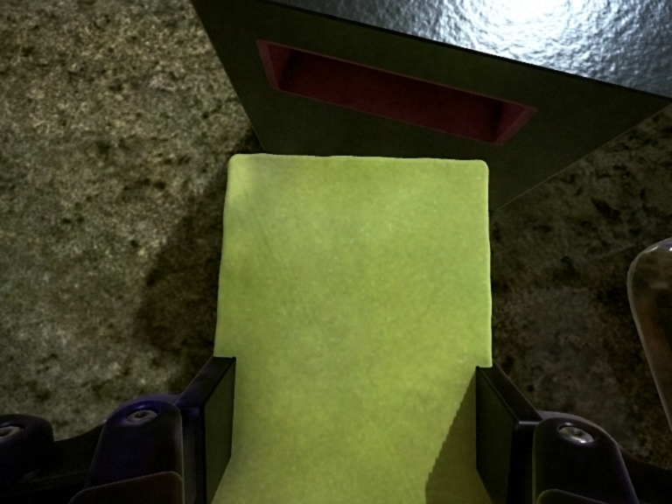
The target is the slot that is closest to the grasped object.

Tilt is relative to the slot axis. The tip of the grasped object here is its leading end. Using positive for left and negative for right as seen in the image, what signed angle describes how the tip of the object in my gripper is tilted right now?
13.1°
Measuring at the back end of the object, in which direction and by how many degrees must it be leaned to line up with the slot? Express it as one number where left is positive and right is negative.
+13.1°
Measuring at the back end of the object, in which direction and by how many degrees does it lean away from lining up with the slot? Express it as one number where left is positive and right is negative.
-13.1°
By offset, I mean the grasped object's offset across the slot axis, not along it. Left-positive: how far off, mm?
3.8 mm
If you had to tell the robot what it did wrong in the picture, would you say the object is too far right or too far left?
I'd say it's too far left.
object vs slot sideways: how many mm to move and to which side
3.8 mm, right
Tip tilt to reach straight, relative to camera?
1.5° toward the camera.
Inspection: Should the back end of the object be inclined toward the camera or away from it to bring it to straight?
The back end should be inclined 1.5° away from the camera.
